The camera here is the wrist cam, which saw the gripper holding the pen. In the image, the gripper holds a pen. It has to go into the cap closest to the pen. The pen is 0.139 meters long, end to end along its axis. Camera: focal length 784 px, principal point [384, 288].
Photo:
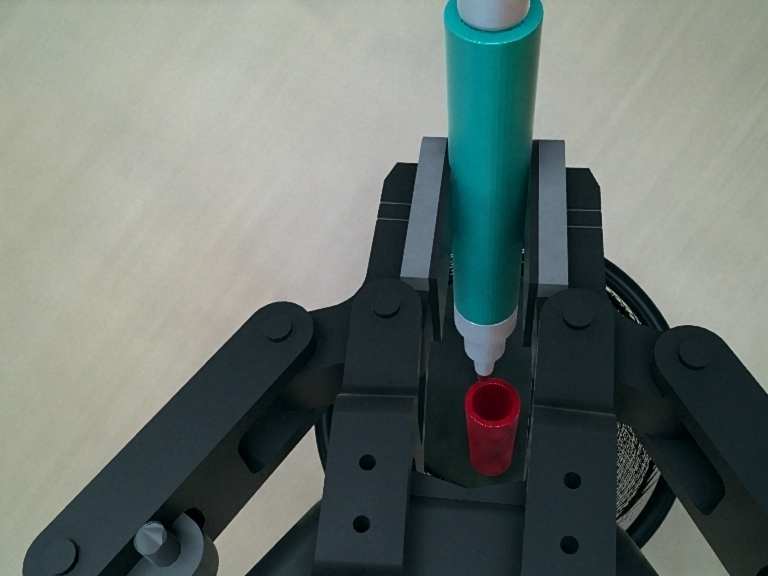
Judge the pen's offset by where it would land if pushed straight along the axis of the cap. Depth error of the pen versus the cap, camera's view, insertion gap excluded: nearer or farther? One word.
farther
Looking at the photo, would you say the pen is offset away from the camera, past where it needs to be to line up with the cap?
Yes
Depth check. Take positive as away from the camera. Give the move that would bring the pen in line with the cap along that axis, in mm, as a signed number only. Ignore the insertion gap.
-2
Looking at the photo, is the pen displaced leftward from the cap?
Yes
